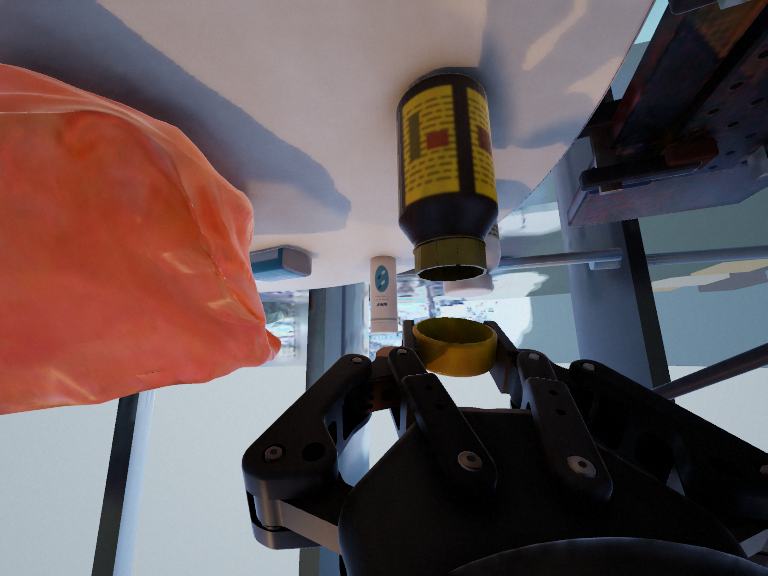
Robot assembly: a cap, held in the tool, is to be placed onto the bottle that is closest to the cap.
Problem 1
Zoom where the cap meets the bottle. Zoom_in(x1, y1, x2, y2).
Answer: zoom_in(400, 260, 530, 390)
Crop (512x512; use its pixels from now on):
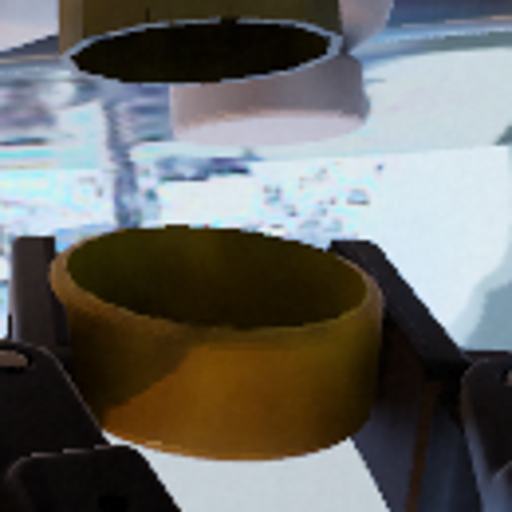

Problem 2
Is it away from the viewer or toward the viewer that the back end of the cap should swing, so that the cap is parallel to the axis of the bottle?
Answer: toward

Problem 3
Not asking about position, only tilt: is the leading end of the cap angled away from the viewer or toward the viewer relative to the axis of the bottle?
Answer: toward

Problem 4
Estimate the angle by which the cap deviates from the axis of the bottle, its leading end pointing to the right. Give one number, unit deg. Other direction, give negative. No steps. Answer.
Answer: 7

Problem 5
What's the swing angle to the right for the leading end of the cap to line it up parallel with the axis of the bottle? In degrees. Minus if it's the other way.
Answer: -7

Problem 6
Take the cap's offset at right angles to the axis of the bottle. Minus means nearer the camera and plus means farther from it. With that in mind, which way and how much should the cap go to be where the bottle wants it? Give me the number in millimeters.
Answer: -4 mm

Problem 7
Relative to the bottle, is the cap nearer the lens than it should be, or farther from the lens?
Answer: Farther
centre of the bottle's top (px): (198, 57)
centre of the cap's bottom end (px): (211, 269)
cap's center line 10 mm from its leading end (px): (206, 341)
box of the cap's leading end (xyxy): [49, 219, 384, 335]
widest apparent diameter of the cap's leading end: 336 px
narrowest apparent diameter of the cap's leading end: 112 px
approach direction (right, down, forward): [-0.02, -0.98, 0.20]
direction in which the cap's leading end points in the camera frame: [0.01, -0.98, -0.22]
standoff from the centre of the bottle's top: 27 mm
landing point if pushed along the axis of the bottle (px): (198, 63)
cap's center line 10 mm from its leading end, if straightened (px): (216, 348)
